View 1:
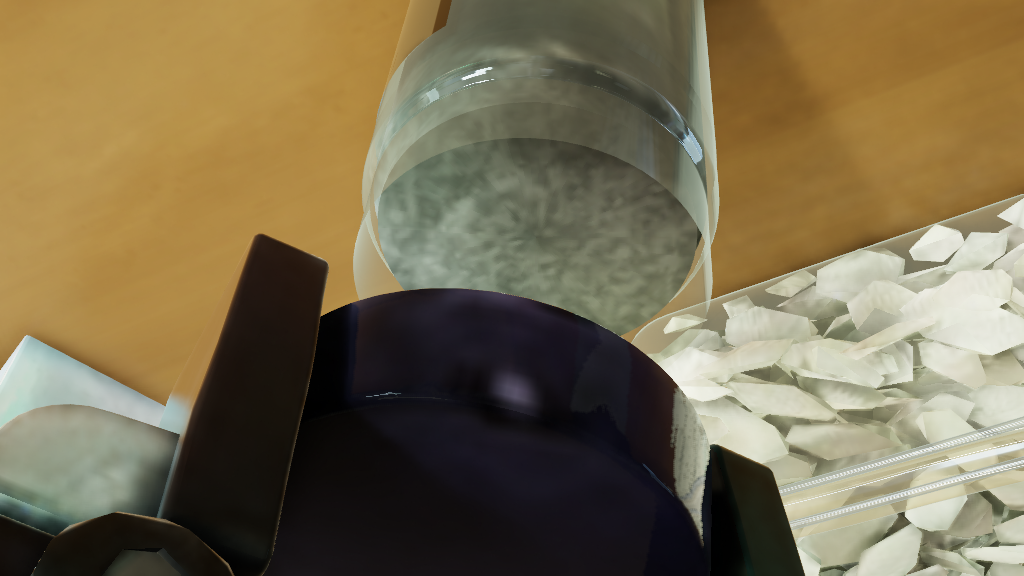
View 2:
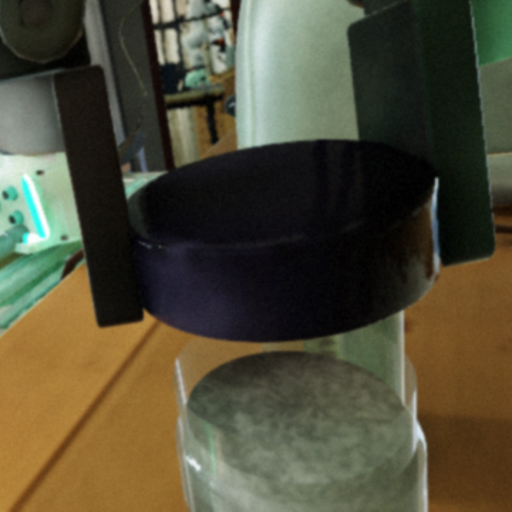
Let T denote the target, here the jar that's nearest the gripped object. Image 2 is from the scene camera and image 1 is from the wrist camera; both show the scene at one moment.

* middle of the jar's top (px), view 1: (536, 238)
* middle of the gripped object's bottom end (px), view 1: (479, 459)
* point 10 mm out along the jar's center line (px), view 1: (530, 296)
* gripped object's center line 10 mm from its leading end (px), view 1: (462, 543)
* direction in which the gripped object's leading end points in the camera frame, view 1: [0.13, -0.66, 0.74]
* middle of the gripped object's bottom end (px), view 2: (274, 262)
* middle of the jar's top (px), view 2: (289, 407)
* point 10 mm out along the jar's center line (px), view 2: (285, 359)
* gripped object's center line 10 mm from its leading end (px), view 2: (265, 204)
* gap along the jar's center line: 31 mm
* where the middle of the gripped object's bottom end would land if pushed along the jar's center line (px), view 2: (288, 423)
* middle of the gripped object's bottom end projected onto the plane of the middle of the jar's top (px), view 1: (505, 254)
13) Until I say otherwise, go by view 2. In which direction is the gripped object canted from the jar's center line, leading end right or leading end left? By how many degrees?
2.6° right
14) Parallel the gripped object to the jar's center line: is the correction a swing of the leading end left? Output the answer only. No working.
yes
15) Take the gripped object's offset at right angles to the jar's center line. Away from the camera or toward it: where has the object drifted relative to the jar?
Toward it
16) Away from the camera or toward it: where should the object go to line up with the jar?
Away from it
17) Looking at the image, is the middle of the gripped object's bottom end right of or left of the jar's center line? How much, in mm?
0 mm
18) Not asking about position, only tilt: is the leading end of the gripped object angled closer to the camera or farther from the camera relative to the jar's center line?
farther
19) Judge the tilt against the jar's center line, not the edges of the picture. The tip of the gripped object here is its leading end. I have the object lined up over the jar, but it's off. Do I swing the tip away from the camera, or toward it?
Toward the camera.
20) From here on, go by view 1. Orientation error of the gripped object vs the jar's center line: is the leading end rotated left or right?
right
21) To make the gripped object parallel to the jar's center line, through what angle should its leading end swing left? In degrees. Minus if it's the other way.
3.1
